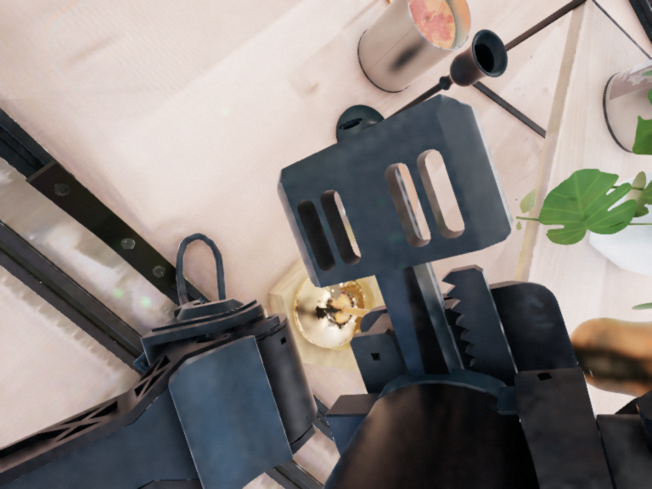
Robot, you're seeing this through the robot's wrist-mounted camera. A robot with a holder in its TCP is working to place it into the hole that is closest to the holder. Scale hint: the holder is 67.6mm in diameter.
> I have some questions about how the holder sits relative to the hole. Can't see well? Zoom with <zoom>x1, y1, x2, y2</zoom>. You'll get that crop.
<zoom>230, 220, 410, 400</zoom>
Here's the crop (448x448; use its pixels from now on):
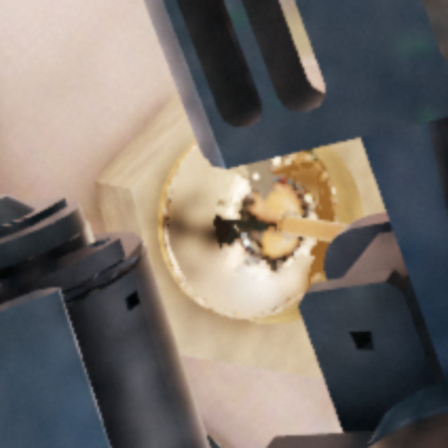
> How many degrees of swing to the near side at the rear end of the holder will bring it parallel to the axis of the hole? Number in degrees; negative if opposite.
0
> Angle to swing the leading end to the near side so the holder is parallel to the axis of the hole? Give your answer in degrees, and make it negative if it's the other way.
0
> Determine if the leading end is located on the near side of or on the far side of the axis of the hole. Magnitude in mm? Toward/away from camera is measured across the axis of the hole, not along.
13.1 mm to the near side
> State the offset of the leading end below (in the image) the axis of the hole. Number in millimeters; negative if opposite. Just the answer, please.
-0.2
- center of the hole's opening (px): [280, 225]
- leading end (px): [249, 218]
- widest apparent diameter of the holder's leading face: 196 px
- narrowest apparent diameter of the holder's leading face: 174 px
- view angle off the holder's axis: 25 degrees
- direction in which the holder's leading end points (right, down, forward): [-0.41, 0.08, 0.91]
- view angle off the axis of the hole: 28 degrees
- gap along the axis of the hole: 0.8 mm
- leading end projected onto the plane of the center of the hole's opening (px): [248, 218]
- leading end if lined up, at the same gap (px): [281, 225]
